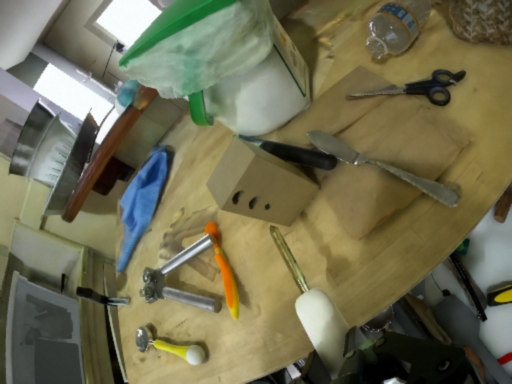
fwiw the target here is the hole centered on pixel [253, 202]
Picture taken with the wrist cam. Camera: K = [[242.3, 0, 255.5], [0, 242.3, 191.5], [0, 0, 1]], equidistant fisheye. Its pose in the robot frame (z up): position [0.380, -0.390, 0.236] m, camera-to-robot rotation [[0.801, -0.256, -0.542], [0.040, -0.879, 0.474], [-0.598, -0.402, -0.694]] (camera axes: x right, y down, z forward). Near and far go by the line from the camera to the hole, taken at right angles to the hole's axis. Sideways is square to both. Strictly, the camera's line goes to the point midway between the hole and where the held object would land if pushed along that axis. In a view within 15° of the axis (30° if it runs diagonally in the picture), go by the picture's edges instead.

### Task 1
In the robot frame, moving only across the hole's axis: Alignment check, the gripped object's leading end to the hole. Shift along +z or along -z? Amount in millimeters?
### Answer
+z, 7.6 mm

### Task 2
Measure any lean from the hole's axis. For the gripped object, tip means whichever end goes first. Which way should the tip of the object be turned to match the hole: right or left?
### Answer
Left

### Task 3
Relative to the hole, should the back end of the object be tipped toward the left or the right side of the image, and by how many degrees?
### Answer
Toward the right side, 7.8 degrees

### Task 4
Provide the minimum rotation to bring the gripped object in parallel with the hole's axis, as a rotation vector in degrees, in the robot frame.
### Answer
[-3, -2, 9]

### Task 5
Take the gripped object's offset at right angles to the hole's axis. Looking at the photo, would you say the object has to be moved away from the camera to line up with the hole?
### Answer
No

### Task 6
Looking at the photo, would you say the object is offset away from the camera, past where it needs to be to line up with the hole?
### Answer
Yes

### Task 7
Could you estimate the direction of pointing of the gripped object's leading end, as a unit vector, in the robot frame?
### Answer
[-0.48, 0.88, 0.06]

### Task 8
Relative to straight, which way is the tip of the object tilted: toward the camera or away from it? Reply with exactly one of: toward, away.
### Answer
toward
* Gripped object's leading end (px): [270, 225]
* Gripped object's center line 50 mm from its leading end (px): [296, 271]
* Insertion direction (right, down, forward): [-0.46, -0.54, 0.71]
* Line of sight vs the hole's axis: 46.6°
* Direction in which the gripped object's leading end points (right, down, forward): [-0.38, -0.67, 0.63]
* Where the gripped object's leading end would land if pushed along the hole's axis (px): [256, 207]
